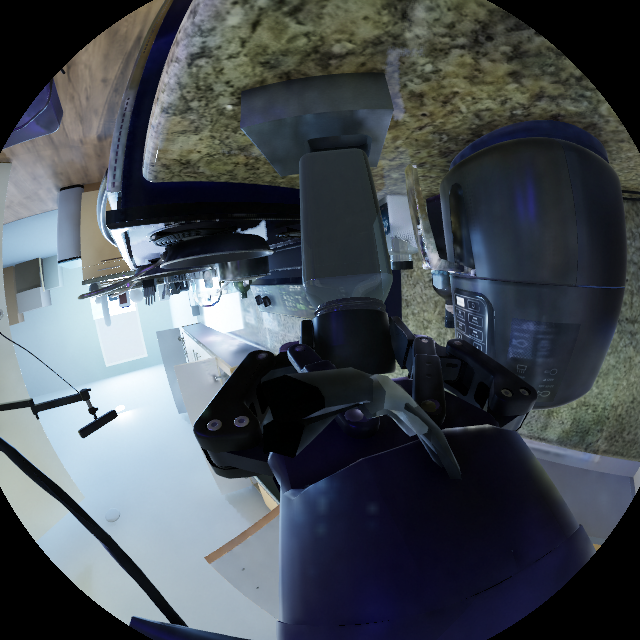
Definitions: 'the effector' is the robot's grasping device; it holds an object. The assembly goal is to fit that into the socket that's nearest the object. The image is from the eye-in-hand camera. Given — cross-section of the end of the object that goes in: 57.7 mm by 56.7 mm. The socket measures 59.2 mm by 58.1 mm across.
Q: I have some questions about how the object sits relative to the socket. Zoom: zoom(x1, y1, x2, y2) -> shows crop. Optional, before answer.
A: zoom(180, 80, 510, 410)
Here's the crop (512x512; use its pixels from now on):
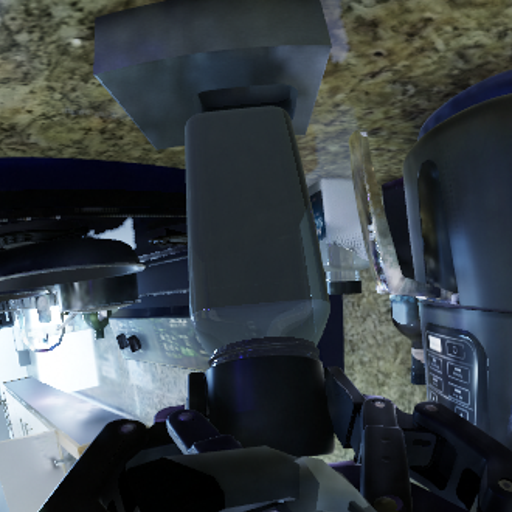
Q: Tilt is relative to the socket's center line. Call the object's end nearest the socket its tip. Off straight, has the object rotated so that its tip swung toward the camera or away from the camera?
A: Away from the camera
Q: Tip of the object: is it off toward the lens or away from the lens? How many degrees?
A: Away from the lens, 24°
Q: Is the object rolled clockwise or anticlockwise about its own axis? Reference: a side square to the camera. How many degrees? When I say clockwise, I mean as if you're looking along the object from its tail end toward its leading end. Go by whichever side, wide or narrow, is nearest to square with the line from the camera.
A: 2 degrees clockwise
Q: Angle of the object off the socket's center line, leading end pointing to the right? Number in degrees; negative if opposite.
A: -2
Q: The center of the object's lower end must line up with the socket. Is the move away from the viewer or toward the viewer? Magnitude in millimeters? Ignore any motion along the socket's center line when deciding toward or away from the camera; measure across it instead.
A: Unclear from this view: somewhere between 2.0 mm toward and 8.0 mm away. A closer look or another angle would help.
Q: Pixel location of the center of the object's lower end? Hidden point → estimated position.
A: (240, 141)
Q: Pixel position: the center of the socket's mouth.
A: (247, 108)
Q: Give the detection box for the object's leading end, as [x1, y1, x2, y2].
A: [185, 103, 287, 174]
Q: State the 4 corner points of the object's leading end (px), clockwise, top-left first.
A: (185, 113), (287, 103), (284, 167), (200, 174)
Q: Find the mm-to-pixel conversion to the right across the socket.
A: 1.7
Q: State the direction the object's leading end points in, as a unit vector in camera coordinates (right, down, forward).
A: [-0.06, -0.98, 0.21]
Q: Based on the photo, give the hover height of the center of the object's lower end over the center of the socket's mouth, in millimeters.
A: 23.7
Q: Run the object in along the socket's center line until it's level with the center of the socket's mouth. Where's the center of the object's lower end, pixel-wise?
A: (236, 106)
